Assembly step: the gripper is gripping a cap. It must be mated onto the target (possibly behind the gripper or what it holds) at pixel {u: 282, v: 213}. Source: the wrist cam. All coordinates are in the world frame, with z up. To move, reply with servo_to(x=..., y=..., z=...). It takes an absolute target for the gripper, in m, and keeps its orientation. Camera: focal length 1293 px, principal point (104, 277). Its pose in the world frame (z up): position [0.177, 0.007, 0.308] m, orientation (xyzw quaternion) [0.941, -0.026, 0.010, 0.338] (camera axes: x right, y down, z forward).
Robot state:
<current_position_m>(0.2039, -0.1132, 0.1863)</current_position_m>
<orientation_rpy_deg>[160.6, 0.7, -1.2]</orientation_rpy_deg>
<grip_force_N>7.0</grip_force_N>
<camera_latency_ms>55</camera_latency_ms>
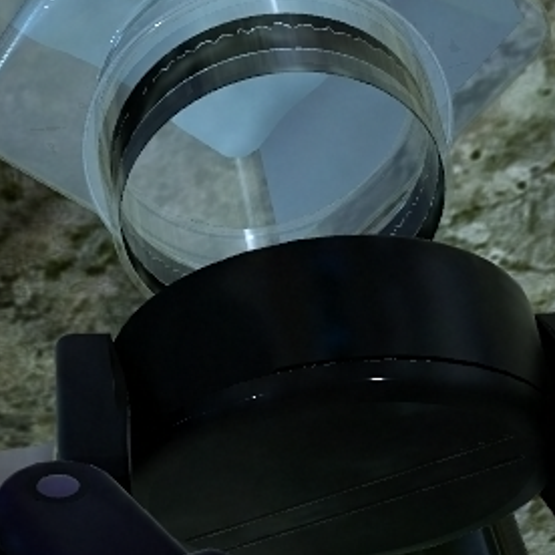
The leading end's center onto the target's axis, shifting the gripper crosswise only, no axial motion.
servo_to(x=0.2024, y=-0.1074, z=0.1863)

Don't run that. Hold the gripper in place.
servo_to(x=0.2039, y=-0.1132, z=0.1863)

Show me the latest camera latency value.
55 ms
